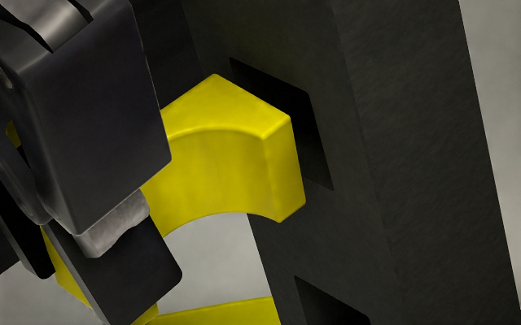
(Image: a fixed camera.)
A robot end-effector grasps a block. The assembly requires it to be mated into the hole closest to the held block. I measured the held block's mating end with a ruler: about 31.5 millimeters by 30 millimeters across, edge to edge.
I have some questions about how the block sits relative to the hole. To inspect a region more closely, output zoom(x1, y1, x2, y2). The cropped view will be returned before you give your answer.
zoom(120, 0, 420, 300)
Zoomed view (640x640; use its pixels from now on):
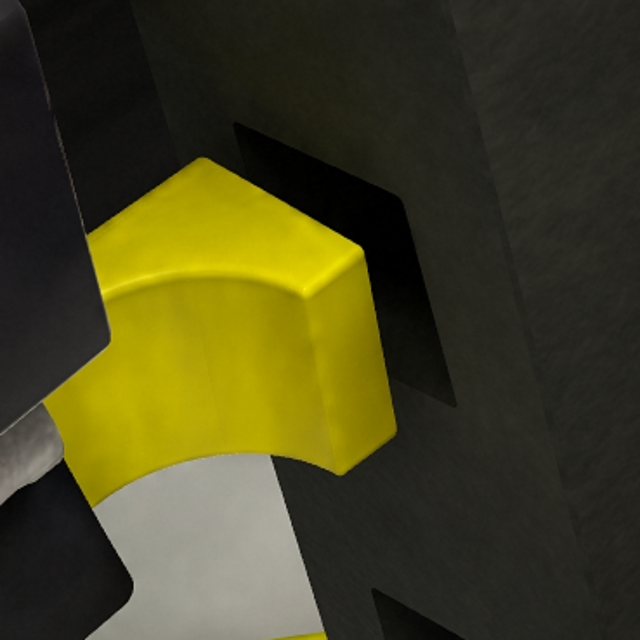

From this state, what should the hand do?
Turn the block 6.3° counterclockwise, as seen from its rear end. Then guide it straight in.
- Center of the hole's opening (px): (343, 265)
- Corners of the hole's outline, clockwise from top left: (226, 114), (401, 198), (460, 417), (289, 327)
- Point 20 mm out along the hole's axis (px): (220, 355)
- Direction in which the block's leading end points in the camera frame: [0.73, -0.54, 0.43]
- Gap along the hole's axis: 6.4 mm
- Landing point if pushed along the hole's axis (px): (340, 265)
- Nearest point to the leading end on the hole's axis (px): (304, 294)
